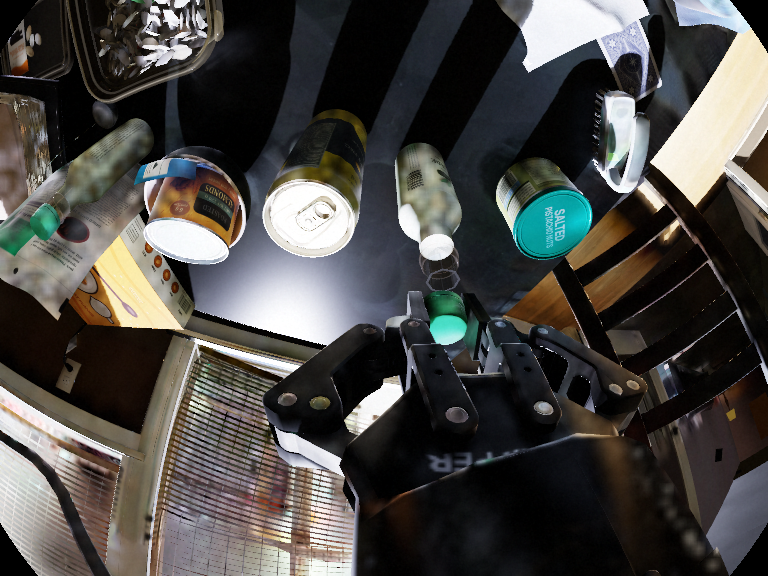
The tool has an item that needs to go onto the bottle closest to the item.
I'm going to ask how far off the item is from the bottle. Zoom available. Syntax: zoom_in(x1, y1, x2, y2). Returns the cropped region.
zoom_in(390, 250, 510, 370)
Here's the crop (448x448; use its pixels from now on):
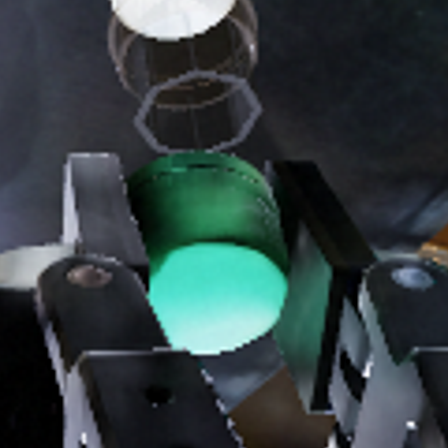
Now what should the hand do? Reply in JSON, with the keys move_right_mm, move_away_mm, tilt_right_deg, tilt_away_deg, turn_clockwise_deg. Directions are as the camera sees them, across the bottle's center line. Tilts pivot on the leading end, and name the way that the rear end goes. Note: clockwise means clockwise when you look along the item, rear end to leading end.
{"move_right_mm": 3.6, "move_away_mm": -0.2, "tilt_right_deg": -1, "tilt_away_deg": 8, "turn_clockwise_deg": 0}
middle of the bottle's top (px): (197, 115)
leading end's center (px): (190, 213)
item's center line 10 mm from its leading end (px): (198, 262)
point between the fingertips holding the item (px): (186, 216)
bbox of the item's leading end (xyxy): [107, 149, 272, 271]
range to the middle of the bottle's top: 18.6 cm
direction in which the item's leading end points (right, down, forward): [0.02, -0.64, 0.77]
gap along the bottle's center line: 19 mm
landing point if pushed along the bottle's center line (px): (175, 120)
